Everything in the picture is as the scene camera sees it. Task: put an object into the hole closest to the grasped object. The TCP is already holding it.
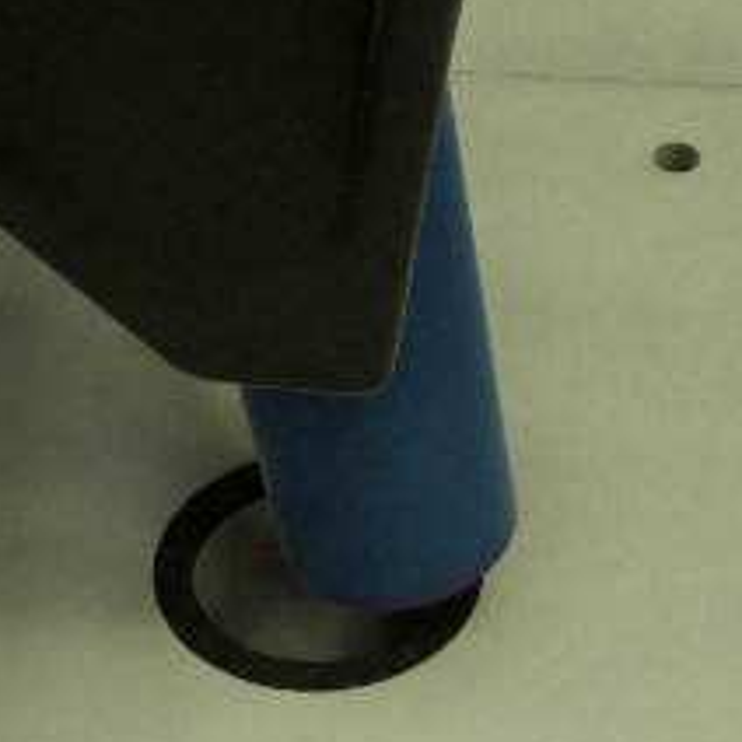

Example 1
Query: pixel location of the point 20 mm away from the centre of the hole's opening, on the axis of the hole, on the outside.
(305,345)
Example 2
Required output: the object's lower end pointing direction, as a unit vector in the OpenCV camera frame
[0.10, 0.63, 0.77]
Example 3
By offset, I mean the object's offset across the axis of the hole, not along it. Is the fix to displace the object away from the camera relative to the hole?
Yes
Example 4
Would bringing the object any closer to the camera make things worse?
Yes
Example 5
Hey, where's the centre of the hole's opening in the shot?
(318,566)
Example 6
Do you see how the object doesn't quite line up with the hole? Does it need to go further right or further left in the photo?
It needs to go further left.
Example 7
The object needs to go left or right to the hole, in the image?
Left
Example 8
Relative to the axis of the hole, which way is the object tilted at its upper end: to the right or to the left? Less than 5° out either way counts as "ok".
left
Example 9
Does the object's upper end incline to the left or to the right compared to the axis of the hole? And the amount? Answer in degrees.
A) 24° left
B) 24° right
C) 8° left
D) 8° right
C
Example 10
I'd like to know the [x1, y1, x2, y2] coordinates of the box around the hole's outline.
[192, 478, 444, 662]
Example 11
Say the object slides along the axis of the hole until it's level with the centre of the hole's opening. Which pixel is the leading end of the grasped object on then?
(400,570)
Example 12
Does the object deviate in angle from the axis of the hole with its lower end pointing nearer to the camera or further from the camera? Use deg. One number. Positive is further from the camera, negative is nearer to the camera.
-1
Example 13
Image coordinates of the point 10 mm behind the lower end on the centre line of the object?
(375,417)
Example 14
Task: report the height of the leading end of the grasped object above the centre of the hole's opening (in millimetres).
4.2 mm
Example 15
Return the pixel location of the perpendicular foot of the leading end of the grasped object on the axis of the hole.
(316,522)
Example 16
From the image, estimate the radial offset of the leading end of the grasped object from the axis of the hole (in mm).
5.6 mm
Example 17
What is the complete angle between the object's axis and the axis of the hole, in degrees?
8°
